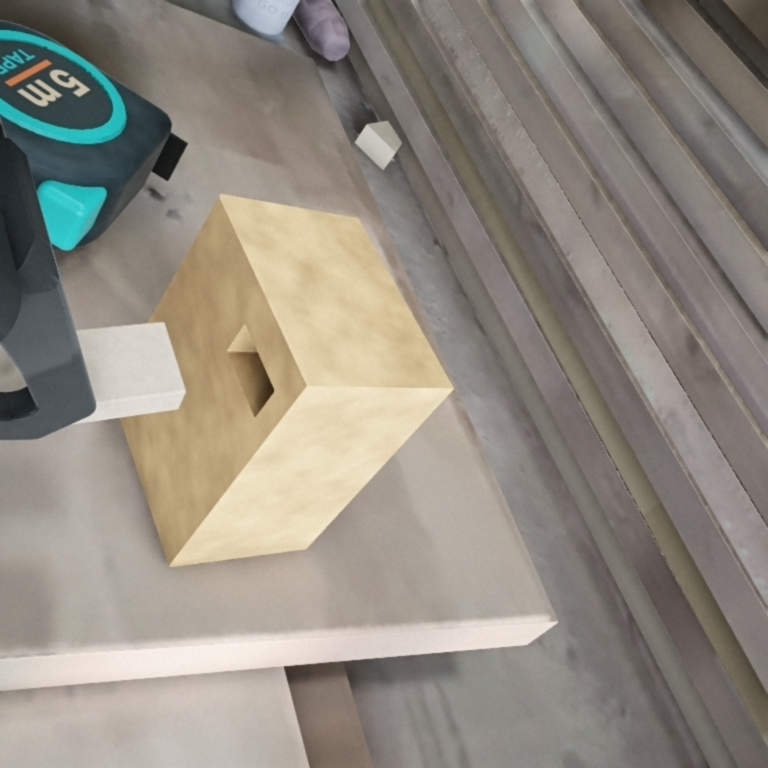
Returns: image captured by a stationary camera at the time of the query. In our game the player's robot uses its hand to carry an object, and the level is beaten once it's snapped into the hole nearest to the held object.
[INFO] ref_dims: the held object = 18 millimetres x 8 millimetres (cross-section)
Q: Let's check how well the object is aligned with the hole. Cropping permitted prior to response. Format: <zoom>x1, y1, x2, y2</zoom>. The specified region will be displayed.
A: <zoom>0, 210, 360, 570</zoom>
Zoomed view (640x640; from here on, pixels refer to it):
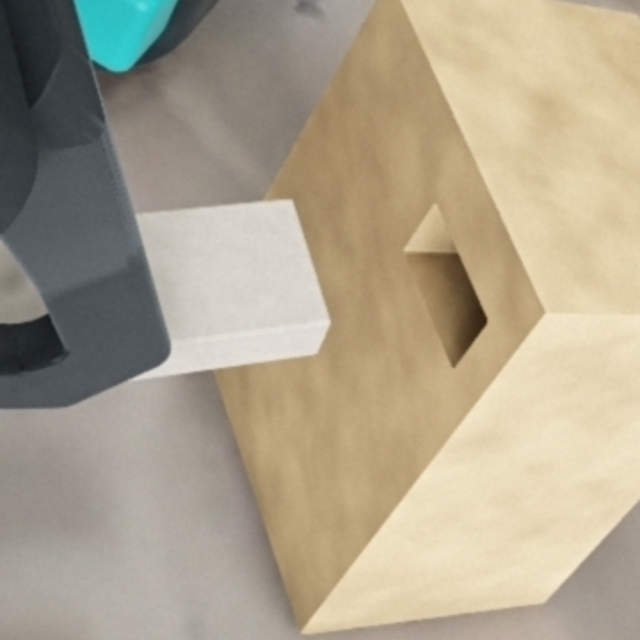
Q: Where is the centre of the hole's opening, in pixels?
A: (444, 284)
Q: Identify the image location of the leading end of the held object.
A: (305, 276)
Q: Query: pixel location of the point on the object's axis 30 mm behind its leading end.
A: (46, 306)
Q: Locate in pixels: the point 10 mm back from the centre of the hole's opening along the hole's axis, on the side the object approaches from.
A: (377, 283)
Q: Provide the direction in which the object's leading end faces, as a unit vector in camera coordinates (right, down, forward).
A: [0.85, -0.12, 0.51]
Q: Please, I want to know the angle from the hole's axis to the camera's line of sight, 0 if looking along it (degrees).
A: 57°
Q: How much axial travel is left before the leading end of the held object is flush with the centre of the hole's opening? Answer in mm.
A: 19.7 mm
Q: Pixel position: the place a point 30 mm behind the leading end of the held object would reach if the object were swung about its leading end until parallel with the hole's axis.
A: (58, 268)
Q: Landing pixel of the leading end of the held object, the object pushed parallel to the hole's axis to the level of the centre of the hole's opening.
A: (442, 280)
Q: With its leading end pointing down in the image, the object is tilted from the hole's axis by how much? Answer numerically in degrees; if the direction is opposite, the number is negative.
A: -8
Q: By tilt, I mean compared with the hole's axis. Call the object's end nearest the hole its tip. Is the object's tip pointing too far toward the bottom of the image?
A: No
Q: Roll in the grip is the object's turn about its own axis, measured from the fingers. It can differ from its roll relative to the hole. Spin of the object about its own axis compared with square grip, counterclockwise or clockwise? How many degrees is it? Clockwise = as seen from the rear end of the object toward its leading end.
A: Clockwise, 1°
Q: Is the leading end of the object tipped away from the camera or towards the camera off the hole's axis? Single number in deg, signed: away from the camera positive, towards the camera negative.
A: -11
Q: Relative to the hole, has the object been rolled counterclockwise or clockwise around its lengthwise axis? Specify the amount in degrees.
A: Clockwise, 7°
